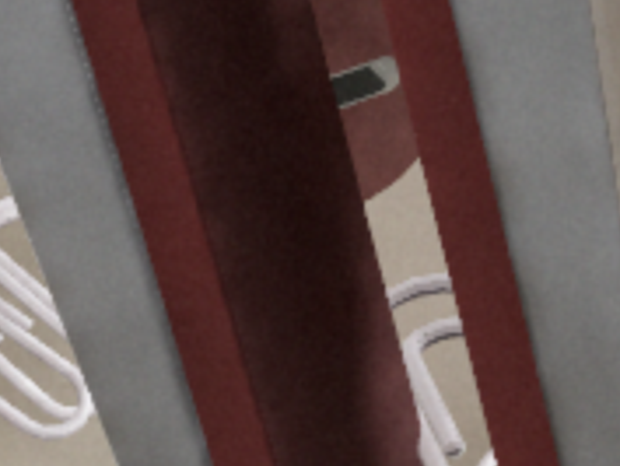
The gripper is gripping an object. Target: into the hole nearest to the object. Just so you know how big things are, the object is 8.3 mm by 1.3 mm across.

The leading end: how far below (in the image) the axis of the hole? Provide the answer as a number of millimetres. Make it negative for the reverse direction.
3.2

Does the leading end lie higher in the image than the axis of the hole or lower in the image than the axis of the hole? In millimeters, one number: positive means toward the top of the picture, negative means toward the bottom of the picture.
-3.2

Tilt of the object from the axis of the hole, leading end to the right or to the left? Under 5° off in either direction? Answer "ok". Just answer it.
Right

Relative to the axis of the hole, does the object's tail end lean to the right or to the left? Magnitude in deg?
Left, 7°

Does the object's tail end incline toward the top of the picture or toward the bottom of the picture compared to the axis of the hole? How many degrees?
Down, 1°

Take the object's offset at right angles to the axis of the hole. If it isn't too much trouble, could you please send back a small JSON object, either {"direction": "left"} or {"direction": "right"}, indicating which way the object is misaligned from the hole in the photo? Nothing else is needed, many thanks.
{"direction": "left"}

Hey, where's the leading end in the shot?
[412, 283]

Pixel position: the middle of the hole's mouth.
[325, 96]

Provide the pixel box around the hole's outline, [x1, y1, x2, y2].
[262, 64, 387, 128]

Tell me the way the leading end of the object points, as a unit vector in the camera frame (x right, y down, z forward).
[-0.16, -0.43, 0.89]

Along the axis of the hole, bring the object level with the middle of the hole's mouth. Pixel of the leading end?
[295, 144]

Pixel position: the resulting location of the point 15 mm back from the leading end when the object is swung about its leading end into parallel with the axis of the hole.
[507, 394]

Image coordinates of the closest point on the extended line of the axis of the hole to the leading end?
[446, 230]
